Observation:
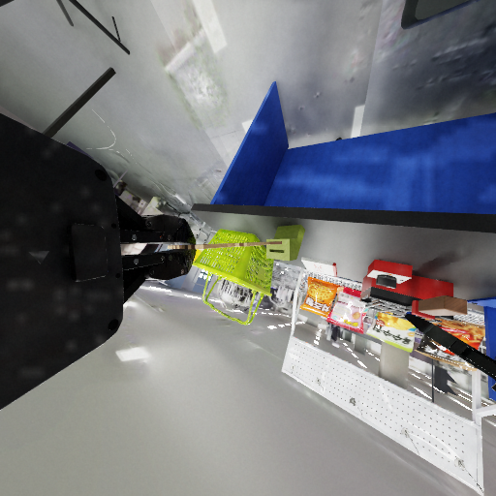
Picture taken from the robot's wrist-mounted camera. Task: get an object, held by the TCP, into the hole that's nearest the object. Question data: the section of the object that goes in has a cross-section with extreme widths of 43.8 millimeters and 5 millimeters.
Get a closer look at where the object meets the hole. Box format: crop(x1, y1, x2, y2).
crop(170, 180, 300, 310)
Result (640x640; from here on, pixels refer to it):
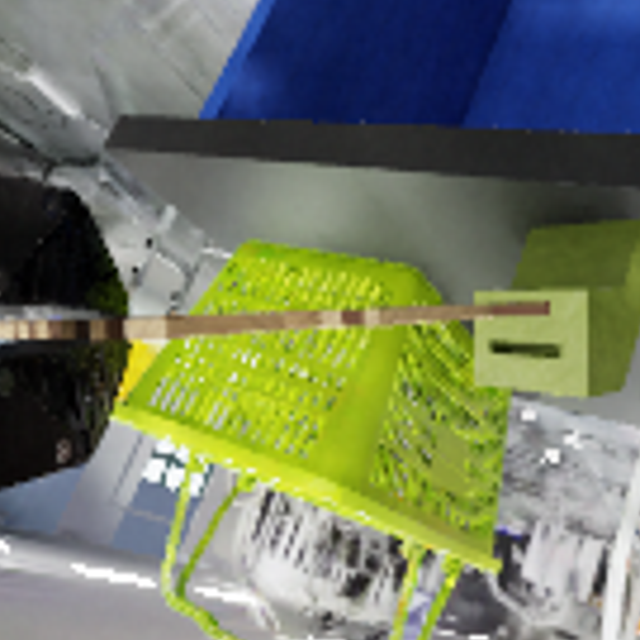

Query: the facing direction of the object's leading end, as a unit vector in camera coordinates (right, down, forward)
[0.73, -0.05, 0.68]

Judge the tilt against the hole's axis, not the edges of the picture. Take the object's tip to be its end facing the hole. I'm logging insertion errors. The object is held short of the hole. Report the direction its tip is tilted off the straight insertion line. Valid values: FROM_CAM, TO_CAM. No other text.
FROM_CAM

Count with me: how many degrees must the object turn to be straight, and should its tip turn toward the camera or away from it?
1.9 degrees, toward the camera.

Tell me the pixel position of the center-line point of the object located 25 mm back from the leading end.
x=451, y=310

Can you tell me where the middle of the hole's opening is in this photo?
x=524, y=349

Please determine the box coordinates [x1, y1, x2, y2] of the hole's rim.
[489, 340, 561, 358]

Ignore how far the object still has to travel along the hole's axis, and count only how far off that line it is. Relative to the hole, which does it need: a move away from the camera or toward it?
away

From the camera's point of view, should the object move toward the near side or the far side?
Toward the far side.

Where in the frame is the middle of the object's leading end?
x=487, y=308

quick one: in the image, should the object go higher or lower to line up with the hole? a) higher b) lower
b

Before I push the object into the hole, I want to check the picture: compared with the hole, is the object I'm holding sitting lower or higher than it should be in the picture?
higher

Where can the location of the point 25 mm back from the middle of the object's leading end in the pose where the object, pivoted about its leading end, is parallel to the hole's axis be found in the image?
x=450, y=310
